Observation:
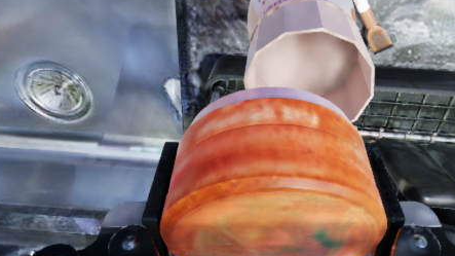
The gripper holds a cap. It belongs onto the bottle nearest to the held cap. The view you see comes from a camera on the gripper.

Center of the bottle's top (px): (308, 88)
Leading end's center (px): (270, 146)
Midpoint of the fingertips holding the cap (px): (269, 146)
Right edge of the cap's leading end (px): (354, 141)
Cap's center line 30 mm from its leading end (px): (272, 218)
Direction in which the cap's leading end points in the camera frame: [-0.02, -0.70, 0.72]
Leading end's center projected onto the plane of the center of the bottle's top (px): (272, 87)
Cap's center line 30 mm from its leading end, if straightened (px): (268, 210)

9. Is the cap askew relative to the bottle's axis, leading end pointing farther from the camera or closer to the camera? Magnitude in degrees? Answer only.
Closer, 10 deg

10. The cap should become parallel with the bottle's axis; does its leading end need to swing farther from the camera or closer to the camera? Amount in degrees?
Farther, 10 deg

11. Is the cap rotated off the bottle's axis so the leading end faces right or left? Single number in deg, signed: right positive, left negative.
-2
